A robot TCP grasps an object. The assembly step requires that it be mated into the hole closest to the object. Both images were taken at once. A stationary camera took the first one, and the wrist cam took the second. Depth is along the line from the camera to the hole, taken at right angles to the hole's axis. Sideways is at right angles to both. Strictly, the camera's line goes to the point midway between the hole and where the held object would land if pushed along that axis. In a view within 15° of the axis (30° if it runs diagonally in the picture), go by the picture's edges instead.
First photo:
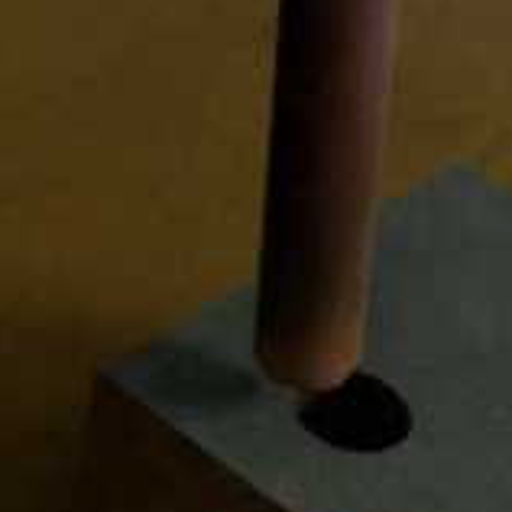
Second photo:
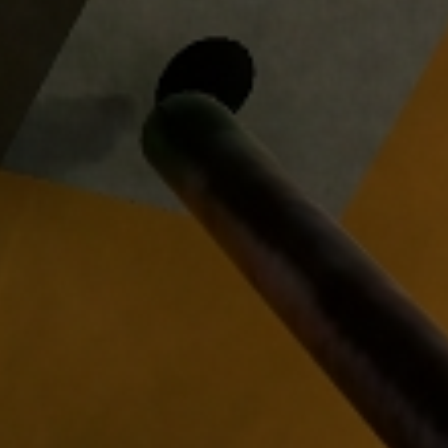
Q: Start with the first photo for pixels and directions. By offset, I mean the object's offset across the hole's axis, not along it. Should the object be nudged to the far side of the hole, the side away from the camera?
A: Yes

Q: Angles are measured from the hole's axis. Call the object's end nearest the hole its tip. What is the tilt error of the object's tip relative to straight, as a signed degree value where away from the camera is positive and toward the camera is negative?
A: -11°

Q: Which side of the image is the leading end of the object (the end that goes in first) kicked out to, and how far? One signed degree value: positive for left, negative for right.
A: -8°

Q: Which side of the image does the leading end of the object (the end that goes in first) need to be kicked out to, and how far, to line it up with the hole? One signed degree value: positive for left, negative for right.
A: 8°

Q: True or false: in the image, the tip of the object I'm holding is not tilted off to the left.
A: True

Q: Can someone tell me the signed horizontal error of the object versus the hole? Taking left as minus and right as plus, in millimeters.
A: -4.8 mm

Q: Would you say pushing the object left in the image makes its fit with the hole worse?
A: Yes
